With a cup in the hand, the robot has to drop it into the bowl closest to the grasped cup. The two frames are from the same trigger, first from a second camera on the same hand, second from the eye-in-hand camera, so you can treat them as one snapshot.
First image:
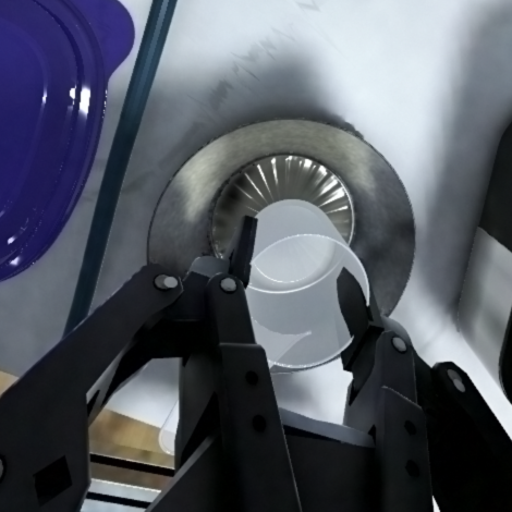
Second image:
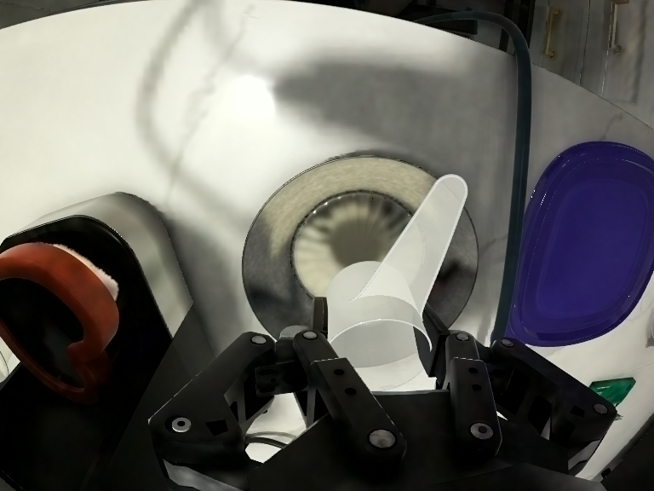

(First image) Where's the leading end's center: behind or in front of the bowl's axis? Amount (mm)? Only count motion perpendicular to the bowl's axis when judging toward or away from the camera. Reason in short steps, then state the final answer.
The first image: leading end at (289, 243), bowl at (287, 250)
The second image: leading end at (366, 293), bowl at (364, 279)
Let g be the gap along the axis, d the offset away from the first image's camera, and s the offset to the right in the first image
s ≈ 1.6 mm
In the first image it looks -3.1 mm out along the axis: 0.49 g + 0.87 d - 0.01 s = -3.1
In the second image it looks 7.7 mm out along the axis: 0.51 g - 0.83 d + 0.22 s = 7.7
Solving: g = 4.5 mm, d = -6.1 mm
Answer: in front, 6.1 mm
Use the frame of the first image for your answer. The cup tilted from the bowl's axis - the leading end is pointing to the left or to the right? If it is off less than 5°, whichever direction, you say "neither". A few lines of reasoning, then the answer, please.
Leading end at (289, 243)
30 mm back along its center line: (297, 274)
If it were straight, that would be at (295, 281)
The difference has a component of 3.1 px to the right
At about 2.52 px/mm, that's 3.1 / 2.52 = 1.2 mm
Its tail end leans asin(1.2 / 30) = 2° that way, so its leading end points to the left
Answer: neither
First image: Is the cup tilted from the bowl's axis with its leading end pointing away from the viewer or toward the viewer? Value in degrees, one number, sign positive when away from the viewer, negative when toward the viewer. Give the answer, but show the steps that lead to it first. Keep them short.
If it were straight, the cup would be seen about 28° from end-on
It's seen about 24° from end-on
Its tail end leans 28 - 24 = 4° toward the viewer, so its leading end points away from the viewer
Answer: 4
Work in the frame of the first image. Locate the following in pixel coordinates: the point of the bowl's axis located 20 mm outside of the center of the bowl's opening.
(290, 274)
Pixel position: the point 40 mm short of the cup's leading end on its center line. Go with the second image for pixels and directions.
(375, 347)
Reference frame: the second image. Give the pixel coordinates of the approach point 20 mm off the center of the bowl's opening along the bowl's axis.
(368, 299)
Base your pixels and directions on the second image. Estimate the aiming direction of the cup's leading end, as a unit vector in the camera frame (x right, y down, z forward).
[-0.01, -0.49, 0.87]
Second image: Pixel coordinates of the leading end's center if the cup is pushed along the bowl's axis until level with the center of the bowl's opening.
(366, 289)
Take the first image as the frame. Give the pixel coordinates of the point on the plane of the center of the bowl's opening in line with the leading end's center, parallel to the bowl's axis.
(288, 238)
